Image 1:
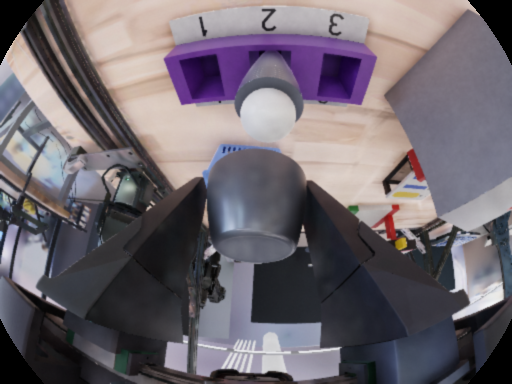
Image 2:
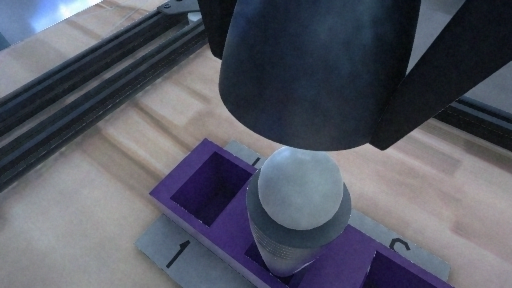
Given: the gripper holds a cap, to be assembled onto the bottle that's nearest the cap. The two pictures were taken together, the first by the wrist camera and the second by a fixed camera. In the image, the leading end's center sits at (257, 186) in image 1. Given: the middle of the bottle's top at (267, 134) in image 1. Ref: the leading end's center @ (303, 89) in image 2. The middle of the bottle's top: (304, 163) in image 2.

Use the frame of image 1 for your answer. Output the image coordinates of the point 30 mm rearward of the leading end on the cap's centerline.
(254, 248)

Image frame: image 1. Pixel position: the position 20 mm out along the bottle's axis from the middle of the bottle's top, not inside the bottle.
(266, 163)

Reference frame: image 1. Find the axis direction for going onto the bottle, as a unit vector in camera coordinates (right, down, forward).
[0.05, -0.88, 0.47]

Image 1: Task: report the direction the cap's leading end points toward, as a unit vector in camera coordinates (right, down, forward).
[0.03, -0.78, 0.63]

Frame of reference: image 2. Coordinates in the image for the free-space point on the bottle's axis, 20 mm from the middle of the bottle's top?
(311, 127)

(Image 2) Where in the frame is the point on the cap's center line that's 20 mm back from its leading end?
(324, 13)

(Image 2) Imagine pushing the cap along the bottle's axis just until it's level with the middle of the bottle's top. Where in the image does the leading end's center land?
(293, 158)

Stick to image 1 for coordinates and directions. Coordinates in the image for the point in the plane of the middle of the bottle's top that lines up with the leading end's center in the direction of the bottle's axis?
(260, 134)

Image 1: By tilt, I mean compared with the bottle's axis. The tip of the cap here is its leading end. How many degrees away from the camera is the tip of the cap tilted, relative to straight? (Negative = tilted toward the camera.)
11°

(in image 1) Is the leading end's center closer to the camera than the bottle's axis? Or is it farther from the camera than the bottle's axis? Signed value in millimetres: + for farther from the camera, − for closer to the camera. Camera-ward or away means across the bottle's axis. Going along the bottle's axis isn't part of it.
1
